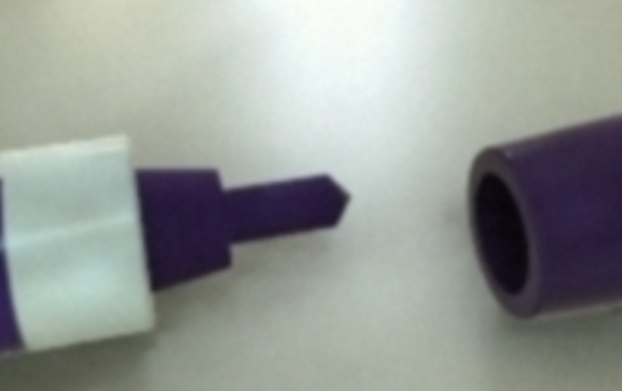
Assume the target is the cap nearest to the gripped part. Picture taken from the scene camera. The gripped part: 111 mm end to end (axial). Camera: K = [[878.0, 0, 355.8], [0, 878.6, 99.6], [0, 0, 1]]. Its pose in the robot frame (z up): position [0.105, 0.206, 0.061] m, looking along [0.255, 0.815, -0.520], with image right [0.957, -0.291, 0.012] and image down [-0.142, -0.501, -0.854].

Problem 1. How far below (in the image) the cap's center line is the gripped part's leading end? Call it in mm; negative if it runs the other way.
-5.8
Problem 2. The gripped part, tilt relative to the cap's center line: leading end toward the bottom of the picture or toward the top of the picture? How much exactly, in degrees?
Down, 1 degree
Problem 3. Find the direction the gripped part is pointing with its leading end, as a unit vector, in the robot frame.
[1.00, -0.01, -0.01]
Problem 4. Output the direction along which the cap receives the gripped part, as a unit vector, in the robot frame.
[1.00, 0.00, 0.01]
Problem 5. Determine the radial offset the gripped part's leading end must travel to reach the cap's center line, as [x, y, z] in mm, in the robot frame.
[0.0, -6.8, -1.8]
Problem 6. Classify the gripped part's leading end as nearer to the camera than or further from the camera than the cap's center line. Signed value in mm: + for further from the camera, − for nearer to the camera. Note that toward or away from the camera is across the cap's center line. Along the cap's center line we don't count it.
4.0
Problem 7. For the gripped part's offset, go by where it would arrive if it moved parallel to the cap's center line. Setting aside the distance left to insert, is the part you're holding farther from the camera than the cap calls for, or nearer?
Farther
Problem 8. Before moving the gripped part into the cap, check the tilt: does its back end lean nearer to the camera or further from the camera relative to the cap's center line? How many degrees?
0 degrees
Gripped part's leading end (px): (351, 196)
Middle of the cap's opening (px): (500, 233)
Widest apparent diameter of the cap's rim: 125 px
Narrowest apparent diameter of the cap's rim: 47 px
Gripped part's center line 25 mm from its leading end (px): (71, 242)
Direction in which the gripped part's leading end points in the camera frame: [0.96, -0.13, 0.25]
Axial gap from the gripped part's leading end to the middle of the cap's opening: 12.0 mm
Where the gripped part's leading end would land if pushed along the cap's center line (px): (471, 174)
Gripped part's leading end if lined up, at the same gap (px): (374, 259)
